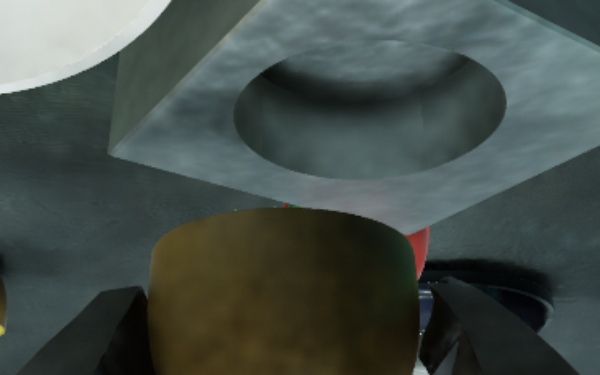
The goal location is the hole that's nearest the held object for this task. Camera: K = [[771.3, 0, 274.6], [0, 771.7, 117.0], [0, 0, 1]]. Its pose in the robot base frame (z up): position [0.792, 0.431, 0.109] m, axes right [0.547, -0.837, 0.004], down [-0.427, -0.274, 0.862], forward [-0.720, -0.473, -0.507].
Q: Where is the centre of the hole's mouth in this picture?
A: (366, 120)
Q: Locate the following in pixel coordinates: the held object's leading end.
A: (280, 257)
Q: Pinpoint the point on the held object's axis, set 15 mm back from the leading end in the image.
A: (282, 342)
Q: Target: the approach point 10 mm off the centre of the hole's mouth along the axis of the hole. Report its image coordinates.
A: (369, 167)
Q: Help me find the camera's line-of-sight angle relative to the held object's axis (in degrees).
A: 69 degrees
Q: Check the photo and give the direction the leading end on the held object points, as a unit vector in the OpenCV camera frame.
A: [-0.02, -0.86, 0.52]
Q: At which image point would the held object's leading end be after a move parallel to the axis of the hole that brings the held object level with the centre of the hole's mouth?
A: (279, 126)
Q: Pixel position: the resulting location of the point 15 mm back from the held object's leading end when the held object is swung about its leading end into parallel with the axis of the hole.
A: (281, 342)
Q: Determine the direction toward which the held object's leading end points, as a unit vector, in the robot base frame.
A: [-0.01, 0.00, -1.00]
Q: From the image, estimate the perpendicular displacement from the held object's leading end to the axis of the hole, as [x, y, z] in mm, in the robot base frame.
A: [11.0, -12.6, 0.0]
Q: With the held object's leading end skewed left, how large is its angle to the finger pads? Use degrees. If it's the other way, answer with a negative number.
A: 0
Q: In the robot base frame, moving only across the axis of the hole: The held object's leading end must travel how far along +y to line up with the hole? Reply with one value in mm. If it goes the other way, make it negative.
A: -12.6
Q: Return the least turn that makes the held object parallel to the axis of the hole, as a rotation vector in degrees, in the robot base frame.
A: [0, -1, 0]
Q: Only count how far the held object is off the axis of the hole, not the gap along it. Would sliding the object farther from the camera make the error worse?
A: Yes
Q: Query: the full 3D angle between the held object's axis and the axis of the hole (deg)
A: 1 degree
